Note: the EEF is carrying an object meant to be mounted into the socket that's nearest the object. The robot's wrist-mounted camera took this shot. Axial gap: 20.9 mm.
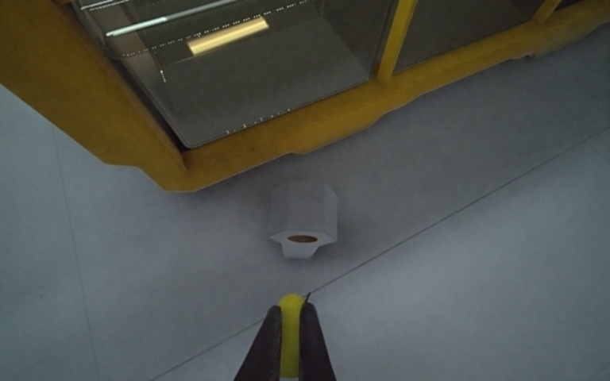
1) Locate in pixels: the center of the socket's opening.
(302, 239)
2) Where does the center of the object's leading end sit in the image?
(293, 293)
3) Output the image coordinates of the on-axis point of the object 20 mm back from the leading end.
(290, 356)
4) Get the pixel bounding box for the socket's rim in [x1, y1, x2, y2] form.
[287, 235, 318, 242]
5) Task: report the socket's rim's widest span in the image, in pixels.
31 px
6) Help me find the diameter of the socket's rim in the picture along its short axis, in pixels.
8 px
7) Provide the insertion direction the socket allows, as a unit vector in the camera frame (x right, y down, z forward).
[0.04, -0.91, 0.41]
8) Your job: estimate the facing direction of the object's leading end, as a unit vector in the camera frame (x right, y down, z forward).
[0.04, -0.95, 0.30]
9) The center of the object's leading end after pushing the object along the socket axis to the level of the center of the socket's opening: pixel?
(296, 237)
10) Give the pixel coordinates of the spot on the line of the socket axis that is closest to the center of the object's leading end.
(300, 294)
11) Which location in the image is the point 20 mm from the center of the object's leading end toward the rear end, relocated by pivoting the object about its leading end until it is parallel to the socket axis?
(289, 357)
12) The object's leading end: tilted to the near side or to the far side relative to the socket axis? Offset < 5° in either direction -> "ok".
Near side
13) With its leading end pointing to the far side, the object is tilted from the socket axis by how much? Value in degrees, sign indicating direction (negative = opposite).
-7
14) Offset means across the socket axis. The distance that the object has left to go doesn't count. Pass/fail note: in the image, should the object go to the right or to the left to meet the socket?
To the right
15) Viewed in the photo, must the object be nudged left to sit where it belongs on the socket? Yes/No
No
